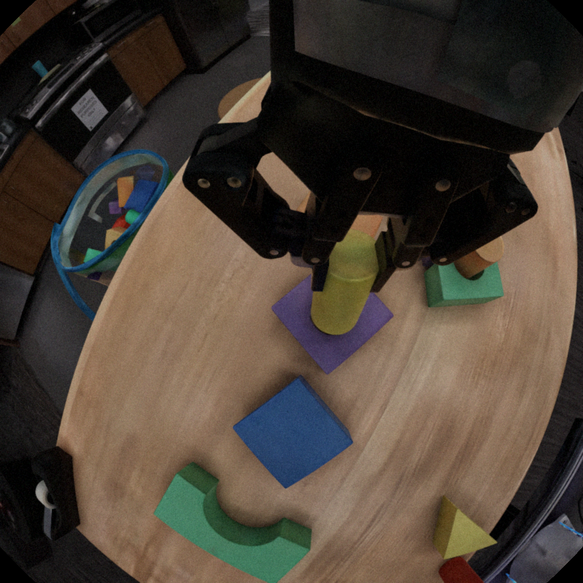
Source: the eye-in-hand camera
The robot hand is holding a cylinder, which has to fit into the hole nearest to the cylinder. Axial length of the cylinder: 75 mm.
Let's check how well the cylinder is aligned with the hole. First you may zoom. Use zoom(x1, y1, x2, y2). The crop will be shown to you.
zoom(260, 200, 420, 360)
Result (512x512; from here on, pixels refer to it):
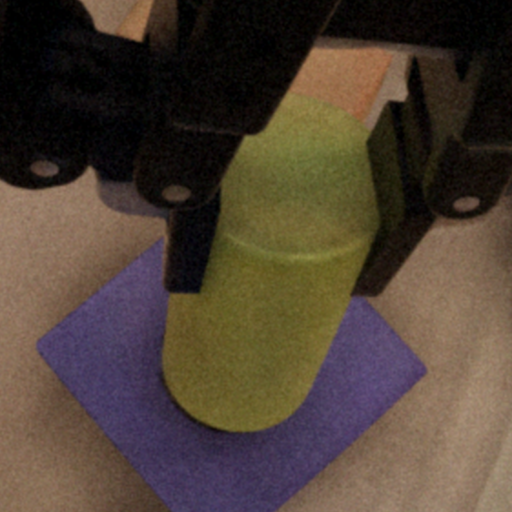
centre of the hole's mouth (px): [232, 358]
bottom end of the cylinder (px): [238, 362]
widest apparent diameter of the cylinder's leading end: 152 px
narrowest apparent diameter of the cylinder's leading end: 135 px
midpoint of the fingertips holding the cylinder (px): [271, 250]
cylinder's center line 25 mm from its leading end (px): [252, 312]
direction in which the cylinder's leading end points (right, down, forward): [0.01, 0.52, 0.85]
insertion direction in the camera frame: [0.10, 0.23, 0.97]
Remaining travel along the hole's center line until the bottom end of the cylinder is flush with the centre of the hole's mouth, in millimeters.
Unclear from nearly end-on: about 0 to 16 mm. A side view would help.
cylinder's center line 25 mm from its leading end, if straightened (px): [244, 344]
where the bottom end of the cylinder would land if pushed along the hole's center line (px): [236, 368]
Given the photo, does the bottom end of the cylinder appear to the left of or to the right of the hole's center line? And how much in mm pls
right, 1.0 mm
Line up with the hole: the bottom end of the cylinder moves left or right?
left
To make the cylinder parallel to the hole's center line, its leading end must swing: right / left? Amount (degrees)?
right, 5.0°
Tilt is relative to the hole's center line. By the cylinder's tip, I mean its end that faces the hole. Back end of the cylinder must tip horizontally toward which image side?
Left
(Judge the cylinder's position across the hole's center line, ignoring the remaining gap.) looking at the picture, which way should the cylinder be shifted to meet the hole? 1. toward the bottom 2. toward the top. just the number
2
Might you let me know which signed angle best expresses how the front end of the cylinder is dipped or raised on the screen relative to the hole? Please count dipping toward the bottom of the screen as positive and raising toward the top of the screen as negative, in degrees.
+17.8°
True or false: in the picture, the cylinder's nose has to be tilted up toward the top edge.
True
